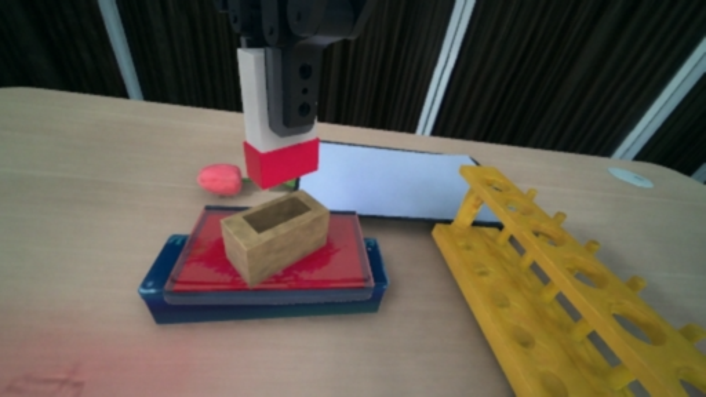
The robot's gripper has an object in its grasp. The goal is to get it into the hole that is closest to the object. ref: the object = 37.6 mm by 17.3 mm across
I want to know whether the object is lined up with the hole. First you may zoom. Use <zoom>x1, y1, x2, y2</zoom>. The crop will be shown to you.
<zoom>220, 110, 370, 260</zoom>
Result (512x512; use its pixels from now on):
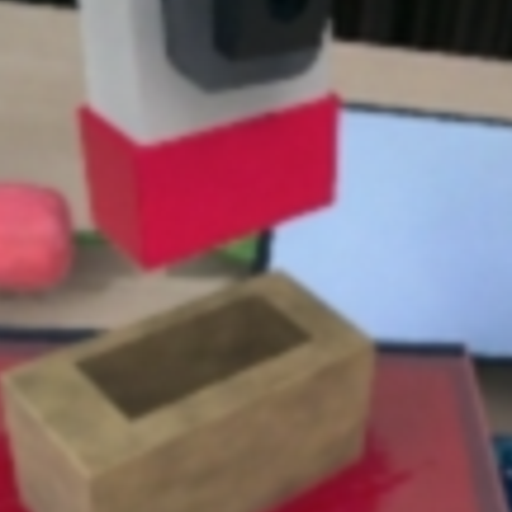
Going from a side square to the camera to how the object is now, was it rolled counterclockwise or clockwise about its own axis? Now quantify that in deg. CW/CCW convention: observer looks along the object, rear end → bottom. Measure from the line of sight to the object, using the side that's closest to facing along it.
Counterclockwise, 33°
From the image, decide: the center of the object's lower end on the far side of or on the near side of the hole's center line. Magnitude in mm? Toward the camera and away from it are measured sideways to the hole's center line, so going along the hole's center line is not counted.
Far side, 2.1 mm
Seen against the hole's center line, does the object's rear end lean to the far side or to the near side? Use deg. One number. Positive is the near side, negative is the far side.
+1
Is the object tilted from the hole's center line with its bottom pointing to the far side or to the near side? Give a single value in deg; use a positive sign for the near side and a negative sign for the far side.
-1
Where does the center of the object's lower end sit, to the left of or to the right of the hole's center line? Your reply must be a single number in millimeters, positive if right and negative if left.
+3.6
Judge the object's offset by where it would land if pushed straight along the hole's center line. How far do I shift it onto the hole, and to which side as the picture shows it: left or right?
3.6 mm to the left
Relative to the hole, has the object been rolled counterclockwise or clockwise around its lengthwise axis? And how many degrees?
0°
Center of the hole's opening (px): (199, 350)
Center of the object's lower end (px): (219, 214)
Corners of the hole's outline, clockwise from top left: (73, 363), (256, 292), (315, 339), (129, 422)
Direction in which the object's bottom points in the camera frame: [-0.12, 0.80, 0.59]
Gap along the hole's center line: 28.5 mm
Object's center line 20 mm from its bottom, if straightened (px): (219, 107)
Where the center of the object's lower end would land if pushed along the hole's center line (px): (219, 343)
